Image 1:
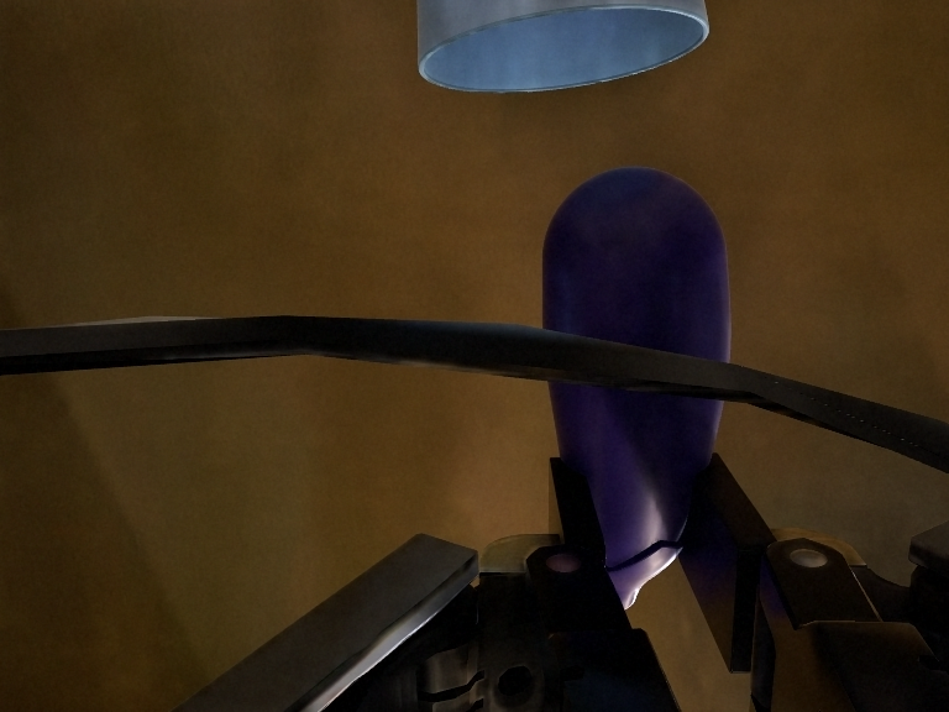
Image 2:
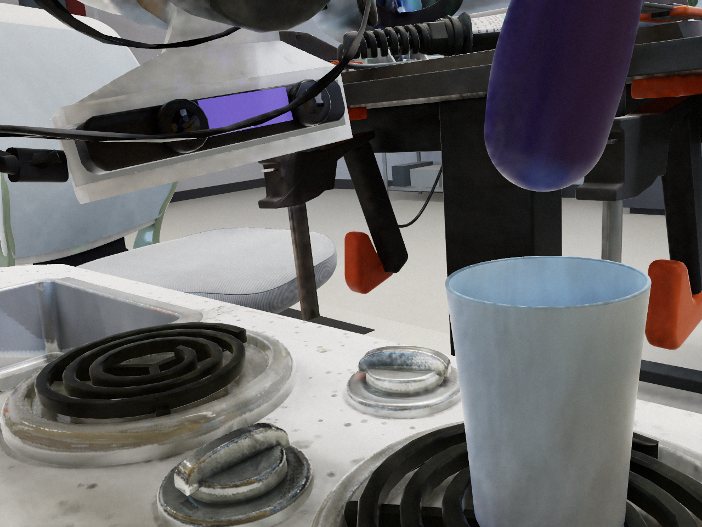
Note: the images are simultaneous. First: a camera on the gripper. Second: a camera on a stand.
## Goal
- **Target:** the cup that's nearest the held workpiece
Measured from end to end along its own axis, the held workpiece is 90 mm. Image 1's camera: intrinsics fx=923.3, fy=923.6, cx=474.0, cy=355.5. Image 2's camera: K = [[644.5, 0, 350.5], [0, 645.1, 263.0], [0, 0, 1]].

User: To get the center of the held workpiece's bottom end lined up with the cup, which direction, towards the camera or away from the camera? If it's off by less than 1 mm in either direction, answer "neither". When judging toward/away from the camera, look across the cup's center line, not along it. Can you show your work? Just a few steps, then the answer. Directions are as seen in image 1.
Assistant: Image 1: leading end at x=629, y=168, cup at x=561, y=55
Image 2: leading end at x=532, y=187, cup at x=543, y=278
Let g be the gap along the axis, d the offset away from image 1's camera, and s the offset to the right in image 1
s ≈ 9.1 mm
In image 1 it looks 18.4 mm out along the axis: 0.97 g + 0.25 d - 0.01 s = 18.4
In image 2 it looks -2.4 mm across the axis (right is positive): 0.88 d + 0.48 s = -2.4
Solving: g = 21.0 mm, d = -7.7 mm
=> Away
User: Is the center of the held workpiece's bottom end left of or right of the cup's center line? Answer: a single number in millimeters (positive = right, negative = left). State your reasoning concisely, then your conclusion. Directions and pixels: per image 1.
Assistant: Leading end at x=629, y=168, cup at x=561, y=55
Gap along the axis ≈ 21.0 mm
Pushed straight in, it lands at x=616, y=35
Its miss has a component of 56.2 px right
Scale that way ≈ 6.2 px/mm
Offset = 56.2 / 6.2 = 9.1 mm
=> 9.1
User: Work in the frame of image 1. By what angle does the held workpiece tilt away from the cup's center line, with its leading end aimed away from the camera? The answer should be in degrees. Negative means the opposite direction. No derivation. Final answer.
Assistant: -19
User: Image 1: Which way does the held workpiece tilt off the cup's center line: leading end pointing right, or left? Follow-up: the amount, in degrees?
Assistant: 4 degrees right
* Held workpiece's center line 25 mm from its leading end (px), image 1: x=631, y=315
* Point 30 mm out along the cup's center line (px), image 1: x=579, y=234
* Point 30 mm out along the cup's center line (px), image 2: x=542, y=155
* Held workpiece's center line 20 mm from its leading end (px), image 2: x=552, y=111
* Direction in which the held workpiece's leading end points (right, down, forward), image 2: [-0.10, 0.87, 0.48]
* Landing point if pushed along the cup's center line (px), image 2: x=534, y=266
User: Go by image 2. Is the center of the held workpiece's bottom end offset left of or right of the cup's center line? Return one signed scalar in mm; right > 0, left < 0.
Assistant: -2.3
